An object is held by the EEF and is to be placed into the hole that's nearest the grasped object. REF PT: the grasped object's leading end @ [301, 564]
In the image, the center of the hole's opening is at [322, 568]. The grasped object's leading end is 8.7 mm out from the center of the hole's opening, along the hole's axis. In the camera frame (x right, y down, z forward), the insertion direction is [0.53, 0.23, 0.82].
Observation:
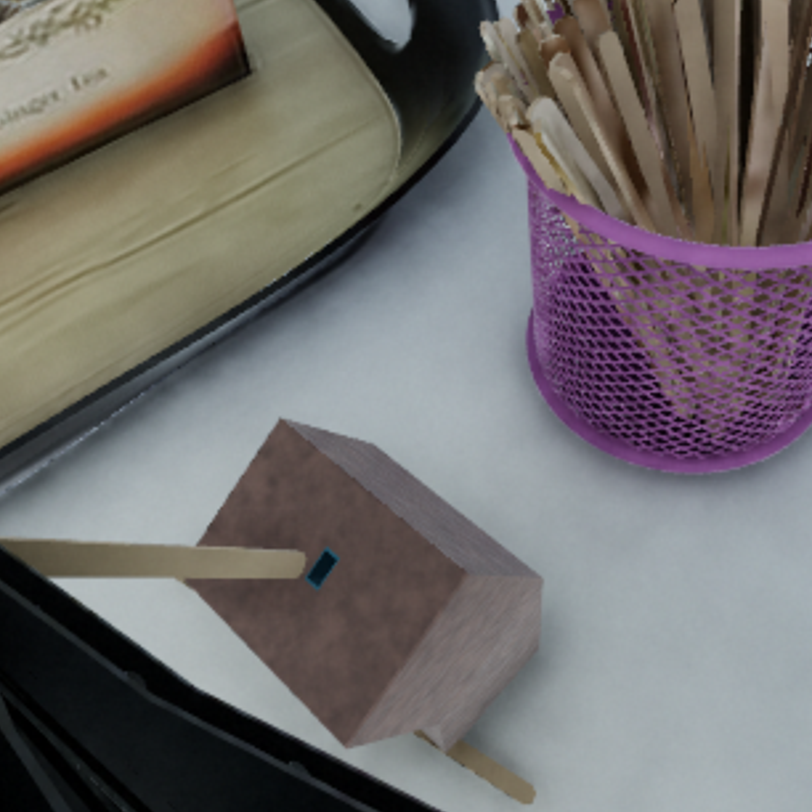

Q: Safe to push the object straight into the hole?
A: No. Roll the object 20° clockwise, as seen from its back end. Then push it straight in.
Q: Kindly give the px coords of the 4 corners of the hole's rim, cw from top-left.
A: [325, 550], [336, 560], [318, 587], [307, 577]
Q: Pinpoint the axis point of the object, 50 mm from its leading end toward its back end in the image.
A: [130, 560]
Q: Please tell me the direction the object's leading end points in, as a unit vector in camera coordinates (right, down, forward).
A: [0.53, 0.21, 0.82]
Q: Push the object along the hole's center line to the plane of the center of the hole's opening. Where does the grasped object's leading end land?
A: [323, 565]
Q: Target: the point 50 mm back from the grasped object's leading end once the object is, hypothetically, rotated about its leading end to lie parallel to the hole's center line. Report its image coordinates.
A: [130, 555]
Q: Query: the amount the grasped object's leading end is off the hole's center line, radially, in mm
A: 1 mm
